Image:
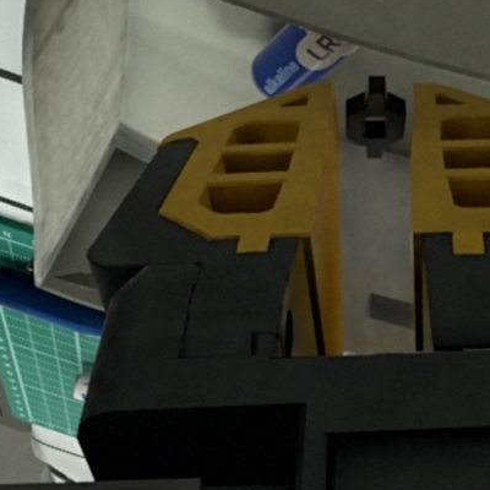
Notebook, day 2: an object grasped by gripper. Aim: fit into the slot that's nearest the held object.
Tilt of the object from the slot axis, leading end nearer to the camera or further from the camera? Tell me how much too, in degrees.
further, 5 degrees

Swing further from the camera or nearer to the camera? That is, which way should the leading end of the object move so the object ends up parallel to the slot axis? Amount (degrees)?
nearer, 5 degrees

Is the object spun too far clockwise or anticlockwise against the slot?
anticlockwise

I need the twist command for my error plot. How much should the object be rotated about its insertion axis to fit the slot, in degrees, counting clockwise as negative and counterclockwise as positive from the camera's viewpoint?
-16°

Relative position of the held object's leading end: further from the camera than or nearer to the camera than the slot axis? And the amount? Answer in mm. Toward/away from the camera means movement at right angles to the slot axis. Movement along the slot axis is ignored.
further, 19.3 mm

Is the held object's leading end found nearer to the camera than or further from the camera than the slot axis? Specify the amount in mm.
further, 19.3 mm

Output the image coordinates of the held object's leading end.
(373, 150)

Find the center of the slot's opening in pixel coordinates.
(395, 311)

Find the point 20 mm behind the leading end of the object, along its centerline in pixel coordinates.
(376, 95)

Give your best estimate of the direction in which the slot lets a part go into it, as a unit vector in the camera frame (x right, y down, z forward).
[-0.05, 0.65, 0.76]

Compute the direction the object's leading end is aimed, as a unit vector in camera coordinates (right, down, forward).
[-0.04, 0.59, 0.81]

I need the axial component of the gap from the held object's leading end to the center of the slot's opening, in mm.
29.5 mm

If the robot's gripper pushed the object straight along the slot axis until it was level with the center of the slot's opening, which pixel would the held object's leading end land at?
(369, 226)
